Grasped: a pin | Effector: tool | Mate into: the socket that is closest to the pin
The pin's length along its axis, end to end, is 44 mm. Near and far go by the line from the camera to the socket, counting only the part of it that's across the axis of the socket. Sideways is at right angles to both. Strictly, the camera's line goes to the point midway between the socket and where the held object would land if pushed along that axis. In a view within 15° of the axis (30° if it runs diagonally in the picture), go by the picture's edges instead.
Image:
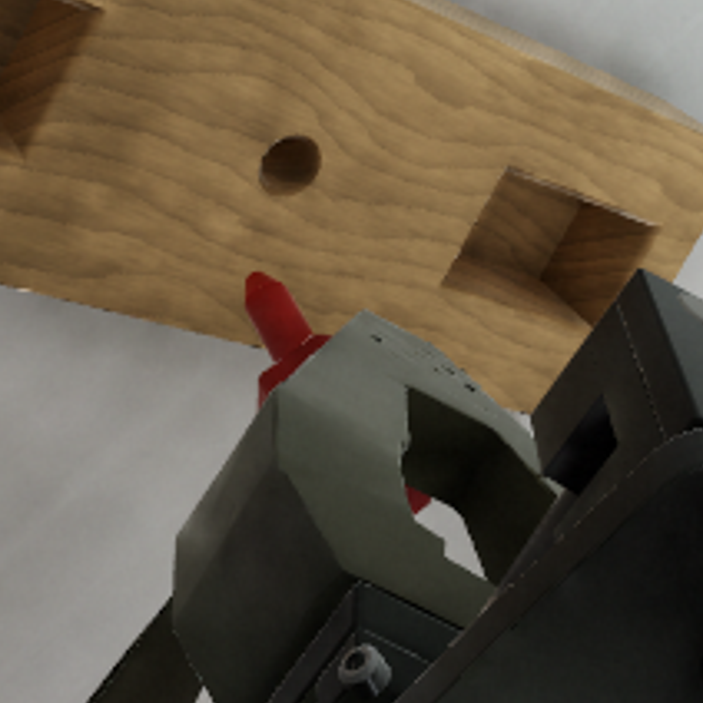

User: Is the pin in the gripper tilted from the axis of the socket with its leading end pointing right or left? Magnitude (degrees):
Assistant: Right, 6°
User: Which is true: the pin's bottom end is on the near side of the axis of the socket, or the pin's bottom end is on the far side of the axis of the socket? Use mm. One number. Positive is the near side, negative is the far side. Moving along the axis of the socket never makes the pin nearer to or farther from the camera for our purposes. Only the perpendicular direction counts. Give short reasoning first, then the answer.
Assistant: Leading end at (254, 278), socket at (290, 166)
Gap along the axis ≈ 13.1 mm
Pushed straight in, it lands at (221, 235)
Its miss has a component of 8.5 px to the far side
Scale that way ≈ 5.01 px/mm
Offset = 8.5 / 5.01 = 1.7 mm
Answer: -1.7
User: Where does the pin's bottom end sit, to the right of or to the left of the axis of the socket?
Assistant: Left
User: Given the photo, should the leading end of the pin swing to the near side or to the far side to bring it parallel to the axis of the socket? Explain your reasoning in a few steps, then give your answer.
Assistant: If it were straight, the pin would be seen about 40° from end-on
It's seen about 47° from end-on
Its back end leans 47 - 40 = 7° to the far side, so its leading end points to the near side
Answer: Far side
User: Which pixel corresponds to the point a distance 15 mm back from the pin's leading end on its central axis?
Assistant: (292, 345)
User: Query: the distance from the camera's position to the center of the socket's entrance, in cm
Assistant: 22.7 cm
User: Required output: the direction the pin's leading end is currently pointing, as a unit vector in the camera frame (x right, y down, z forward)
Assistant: [-0.42, -0.50, 0.76]
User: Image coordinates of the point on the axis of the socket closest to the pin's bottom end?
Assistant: (326, 204)
